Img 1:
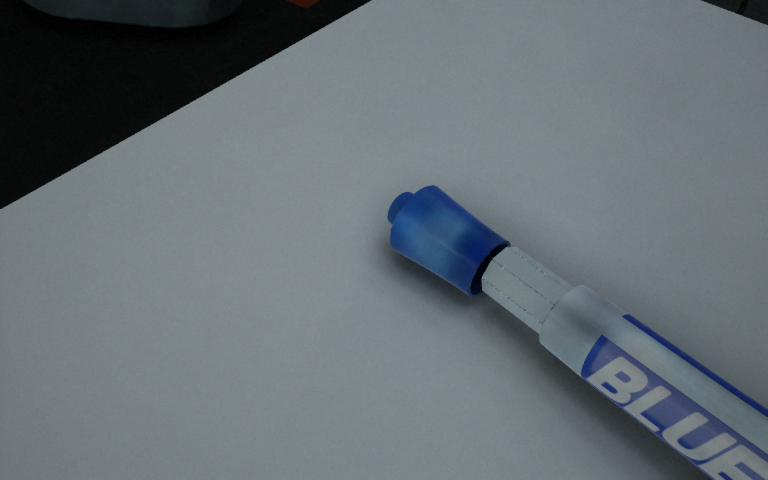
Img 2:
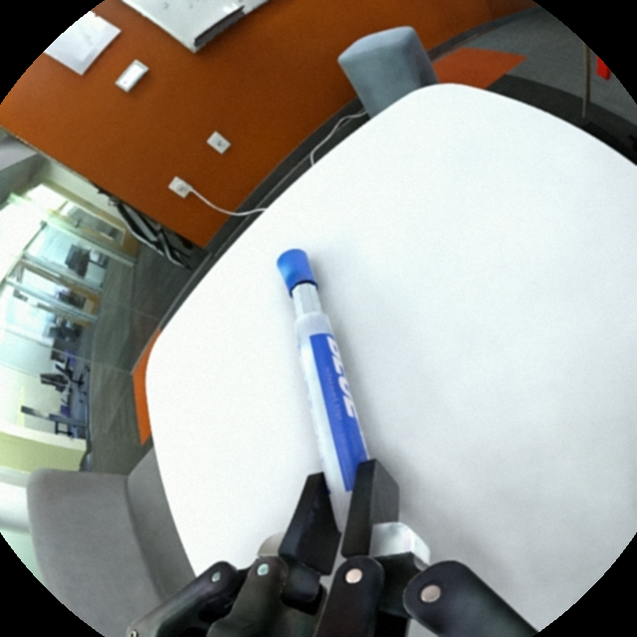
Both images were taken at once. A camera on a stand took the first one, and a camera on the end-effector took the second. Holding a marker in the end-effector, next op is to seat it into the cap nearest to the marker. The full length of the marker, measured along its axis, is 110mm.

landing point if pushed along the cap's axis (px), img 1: x=492, y=263
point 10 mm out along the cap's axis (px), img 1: x=523, y=292
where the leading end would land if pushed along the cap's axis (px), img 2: x=302, y=288
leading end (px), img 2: x=304, y=291
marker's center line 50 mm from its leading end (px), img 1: x=684, y=404
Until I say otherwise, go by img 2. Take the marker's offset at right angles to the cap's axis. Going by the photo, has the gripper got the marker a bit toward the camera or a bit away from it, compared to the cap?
A bit toward the camera, 1.5 mm.
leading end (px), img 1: x=499, y=268
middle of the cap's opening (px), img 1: x=489, y=269
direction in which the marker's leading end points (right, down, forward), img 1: [-0.66, -0.52, 0.53]
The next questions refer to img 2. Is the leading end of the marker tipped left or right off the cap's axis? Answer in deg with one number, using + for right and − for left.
+6
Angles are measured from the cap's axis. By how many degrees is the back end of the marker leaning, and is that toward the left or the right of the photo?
6°, toward the left.
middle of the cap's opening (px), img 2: x=303, y=290
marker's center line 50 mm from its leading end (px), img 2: x=326, y=382
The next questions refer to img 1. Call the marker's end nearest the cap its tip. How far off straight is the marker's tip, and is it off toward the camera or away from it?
6°, away from the camera
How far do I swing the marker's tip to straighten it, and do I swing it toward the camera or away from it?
6°, toward the camera
